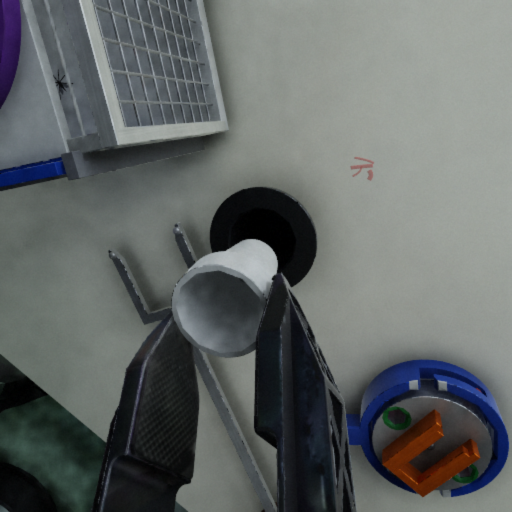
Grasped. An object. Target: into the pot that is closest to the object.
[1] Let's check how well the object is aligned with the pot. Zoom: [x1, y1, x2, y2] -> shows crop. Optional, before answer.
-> [200, 180, 350, 330]
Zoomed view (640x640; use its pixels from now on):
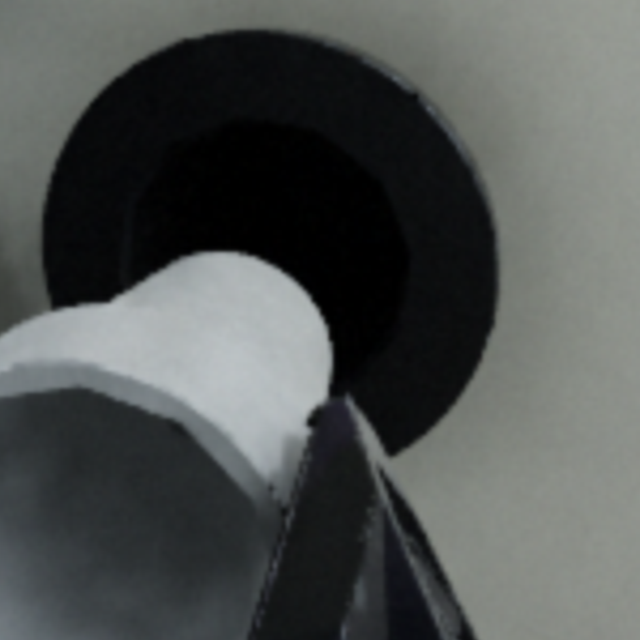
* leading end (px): (228, 351)
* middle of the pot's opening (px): (261, 266)
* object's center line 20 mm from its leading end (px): (171, 436)
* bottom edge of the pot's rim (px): (261, 401)
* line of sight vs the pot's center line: 22°
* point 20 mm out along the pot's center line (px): (208, 323)
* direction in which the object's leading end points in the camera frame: [0.24, -0.35, 0.91]
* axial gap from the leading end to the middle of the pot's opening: 22 mm
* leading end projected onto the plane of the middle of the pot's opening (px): (285, 285)
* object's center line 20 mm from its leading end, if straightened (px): (164, 425)
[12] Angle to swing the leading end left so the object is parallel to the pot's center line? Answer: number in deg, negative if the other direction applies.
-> -2
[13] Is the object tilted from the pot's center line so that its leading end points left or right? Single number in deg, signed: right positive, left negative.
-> -2
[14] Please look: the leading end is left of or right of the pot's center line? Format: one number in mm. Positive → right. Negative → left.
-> 3
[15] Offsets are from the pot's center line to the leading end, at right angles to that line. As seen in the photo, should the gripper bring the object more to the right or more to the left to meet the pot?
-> It should bring it more to the left.
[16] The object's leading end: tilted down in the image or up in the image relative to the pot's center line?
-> up
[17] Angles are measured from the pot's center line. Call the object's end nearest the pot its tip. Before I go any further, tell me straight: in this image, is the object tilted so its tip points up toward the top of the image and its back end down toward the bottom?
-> Yes
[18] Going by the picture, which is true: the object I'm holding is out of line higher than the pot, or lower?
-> lower
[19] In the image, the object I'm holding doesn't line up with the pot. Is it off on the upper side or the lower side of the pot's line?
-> lower
